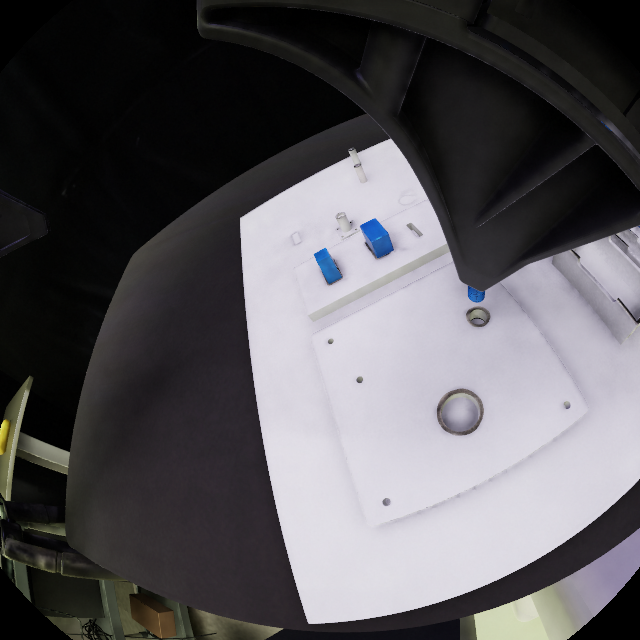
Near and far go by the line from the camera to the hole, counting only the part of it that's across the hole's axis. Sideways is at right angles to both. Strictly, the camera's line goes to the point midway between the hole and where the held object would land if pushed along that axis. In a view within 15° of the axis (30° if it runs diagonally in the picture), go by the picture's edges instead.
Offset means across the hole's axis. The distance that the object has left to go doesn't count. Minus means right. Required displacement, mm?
-1.6 mm

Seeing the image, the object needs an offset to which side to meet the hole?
The right
